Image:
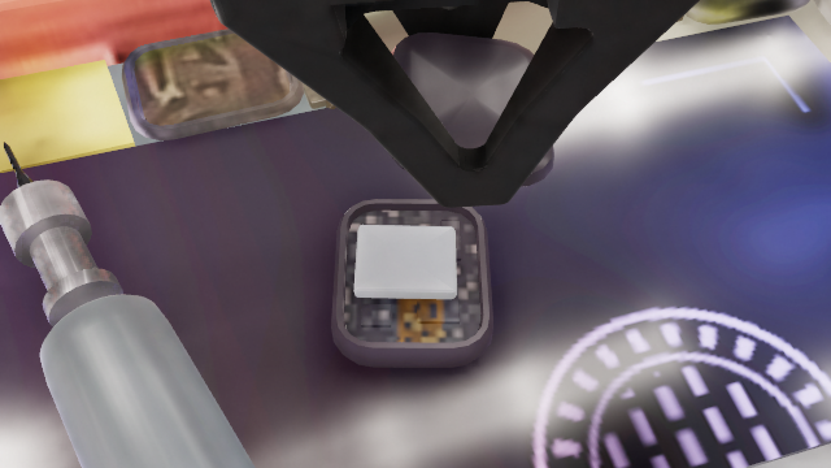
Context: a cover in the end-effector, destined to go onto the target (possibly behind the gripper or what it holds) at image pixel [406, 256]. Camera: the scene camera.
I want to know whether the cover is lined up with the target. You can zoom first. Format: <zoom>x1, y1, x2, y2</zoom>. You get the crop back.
<zoom>330, 0, 700, 370</zoom>
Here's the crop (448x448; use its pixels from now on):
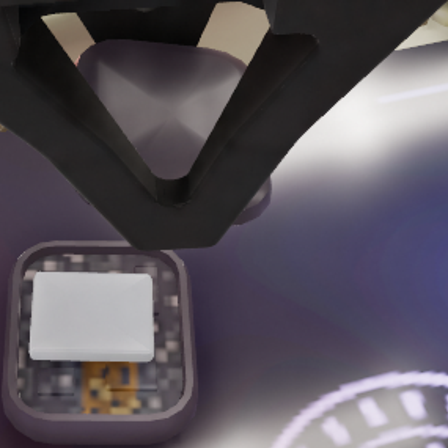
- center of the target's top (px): (92, 310)
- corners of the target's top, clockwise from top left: (33, 268), (153, 271), (154, 355), (28, 352)
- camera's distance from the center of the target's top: 20.7 cm
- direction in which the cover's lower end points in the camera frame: [-0.13, 0.59, 0.80]
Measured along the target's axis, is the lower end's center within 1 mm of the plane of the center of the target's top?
no
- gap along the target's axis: 34 mm
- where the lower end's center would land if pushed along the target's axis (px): (156, 249)
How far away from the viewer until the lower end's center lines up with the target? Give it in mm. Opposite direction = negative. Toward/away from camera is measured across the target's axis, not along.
-16
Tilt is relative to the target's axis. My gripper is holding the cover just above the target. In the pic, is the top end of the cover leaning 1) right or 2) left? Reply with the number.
1
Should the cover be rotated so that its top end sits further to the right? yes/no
no
